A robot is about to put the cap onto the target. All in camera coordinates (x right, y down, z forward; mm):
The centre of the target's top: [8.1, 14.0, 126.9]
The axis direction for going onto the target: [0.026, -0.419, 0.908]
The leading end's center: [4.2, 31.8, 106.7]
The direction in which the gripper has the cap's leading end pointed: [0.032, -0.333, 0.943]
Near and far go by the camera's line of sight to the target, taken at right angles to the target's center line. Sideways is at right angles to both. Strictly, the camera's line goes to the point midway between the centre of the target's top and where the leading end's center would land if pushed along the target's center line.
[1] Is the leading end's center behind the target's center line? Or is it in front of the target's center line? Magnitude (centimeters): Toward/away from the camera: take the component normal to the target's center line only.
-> Behind, 0.76 cm

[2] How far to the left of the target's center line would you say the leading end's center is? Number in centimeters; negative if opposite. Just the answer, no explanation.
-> 0.36

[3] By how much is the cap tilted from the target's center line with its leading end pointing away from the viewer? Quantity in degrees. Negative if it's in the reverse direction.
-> 5

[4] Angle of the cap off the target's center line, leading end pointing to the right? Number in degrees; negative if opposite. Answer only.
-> 0
